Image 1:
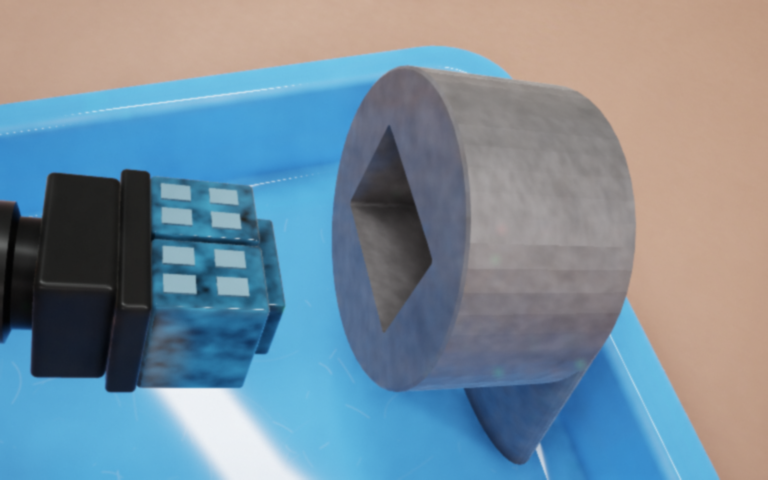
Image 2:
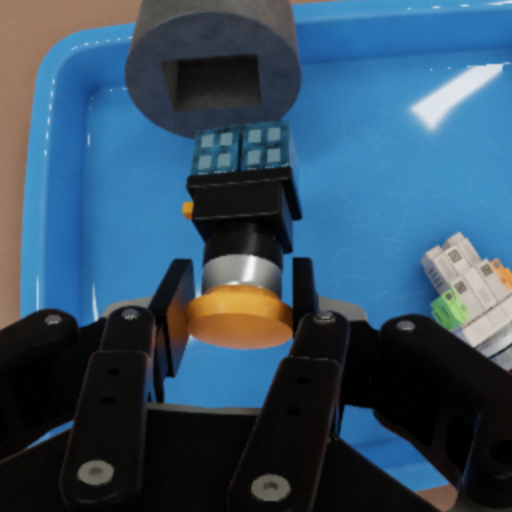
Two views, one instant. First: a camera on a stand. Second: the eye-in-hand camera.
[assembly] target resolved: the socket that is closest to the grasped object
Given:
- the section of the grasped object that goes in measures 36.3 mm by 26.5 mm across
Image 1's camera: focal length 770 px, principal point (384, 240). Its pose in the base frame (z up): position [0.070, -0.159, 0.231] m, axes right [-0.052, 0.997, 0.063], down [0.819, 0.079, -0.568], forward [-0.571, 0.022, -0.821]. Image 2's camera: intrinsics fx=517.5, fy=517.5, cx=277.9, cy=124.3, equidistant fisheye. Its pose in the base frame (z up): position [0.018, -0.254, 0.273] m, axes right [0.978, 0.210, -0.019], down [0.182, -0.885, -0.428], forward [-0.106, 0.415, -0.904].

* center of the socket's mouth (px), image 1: (386, 228)
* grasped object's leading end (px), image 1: (270, 286)
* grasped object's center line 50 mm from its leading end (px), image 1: (8, 271)
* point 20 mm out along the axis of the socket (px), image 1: (305, 225)
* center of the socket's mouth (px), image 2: (212, 84)
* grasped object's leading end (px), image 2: (249, 137)
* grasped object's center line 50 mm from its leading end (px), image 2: (243, 252)
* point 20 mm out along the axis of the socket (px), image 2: (210, 118)
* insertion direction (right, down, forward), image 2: [-0.06, -0.74, 0.67]
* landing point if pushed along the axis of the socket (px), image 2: (248, 84)
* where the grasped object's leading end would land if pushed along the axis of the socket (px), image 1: (399, 286)
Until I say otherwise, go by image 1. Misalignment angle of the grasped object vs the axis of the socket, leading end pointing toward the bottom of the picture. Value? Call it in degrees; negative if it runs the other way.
3
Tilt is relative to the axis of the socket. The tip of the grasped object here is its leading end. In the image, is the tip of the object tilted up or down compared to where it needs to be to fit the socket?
down
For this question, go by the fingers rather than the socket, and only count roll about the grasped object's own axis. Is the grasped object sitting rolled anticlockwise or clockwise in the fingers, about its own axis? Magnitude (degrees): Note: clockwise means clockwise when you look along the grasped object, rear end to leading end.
anticlockwise, 9°
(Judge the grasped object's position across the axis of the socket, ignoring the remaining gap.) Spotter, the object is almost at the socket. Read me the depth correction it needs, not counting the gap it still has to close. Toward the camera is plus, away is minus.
-7.5 mm
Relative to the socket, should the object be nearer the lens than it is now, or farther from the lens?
Farther
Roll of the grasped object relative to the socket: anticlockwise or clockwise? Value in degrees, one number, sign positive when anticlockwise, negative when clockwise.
7
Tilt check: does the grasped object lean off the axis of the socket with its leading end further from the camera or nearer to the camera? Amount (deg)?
nearer, 2°
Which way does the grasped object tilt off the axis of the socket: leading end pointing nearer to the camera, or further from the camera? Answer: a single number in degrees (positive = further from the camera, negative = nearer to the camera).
-2
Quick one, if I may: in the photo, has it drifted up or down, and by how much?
Down, 13.3 mm
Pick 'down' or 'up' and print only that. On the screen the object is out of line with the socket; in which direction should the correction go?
up
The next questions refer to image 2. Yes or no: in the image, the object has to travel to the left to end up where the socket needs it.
Yes
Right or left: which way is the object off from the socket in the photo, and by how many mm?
Right, 15.3 mm
